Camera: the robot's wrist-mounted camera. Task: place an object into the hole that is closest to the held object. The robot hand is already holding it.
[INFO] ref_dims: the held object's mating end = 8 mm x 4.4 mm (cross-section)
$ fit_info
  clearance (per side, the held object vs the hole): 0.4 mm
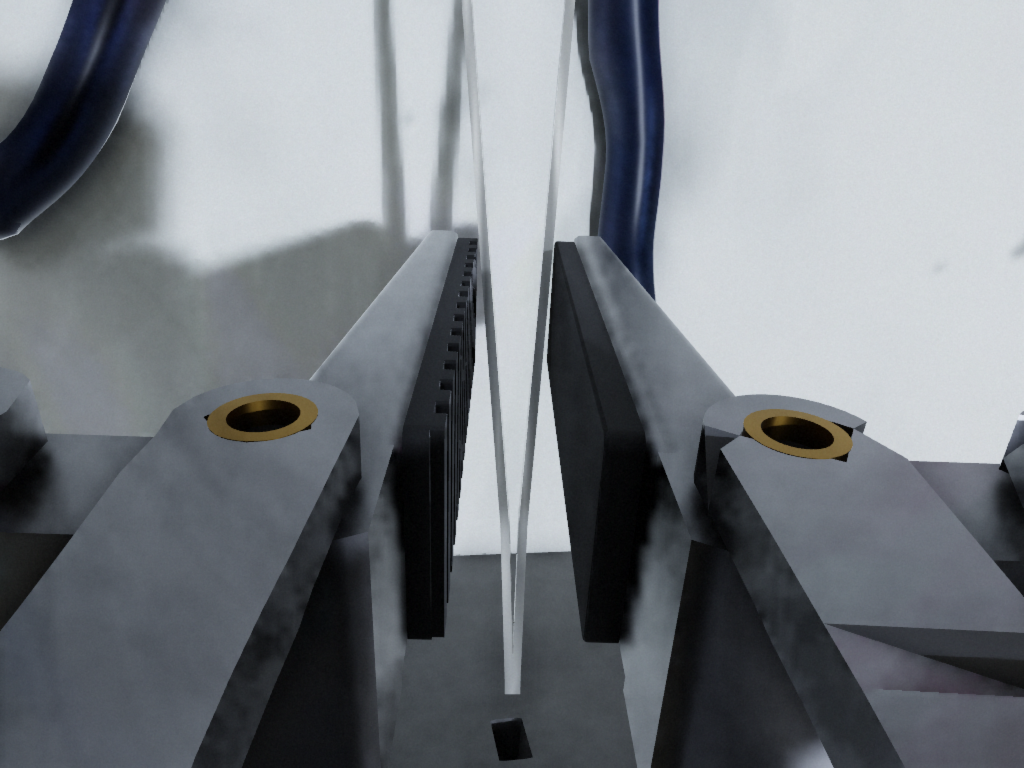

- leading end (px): (512, 683)
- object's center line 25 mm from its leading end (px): (513, 545)
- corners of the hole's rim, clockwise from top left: (490, 719), (521, 717), (533, 758), (499, 761)
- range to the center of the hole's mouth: 12.6 cm
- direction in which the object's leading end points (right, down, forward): [-0.01, 0.99, 0.17]
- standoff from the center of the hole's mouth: 3.2 mm
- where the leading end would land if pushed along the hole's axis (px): (511, 699)

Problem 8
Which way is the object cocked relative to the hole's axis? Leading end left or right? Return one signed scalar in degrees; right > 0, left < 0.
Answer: +4

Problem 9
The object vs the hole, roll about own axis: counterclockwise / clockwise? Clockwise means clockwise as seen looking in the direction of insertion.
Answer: clockwise

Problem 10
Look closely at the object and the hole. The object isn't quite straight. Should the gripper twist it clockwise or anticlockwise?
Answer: anticlockwise

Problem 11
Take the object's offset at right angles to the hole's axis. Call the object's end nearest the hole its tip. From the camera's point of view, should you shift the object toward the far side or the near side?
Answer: The near side

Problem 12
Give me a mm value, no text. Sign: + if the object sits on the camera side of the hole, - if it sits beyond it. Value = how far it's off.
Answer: -9.0

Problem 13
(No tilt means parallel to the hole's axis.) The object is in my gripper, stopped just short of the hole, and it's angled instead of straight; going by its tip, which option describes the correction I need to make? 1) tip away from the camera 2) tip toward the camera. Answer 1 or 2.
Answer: 1

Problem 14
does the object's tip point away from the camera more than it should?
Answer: no
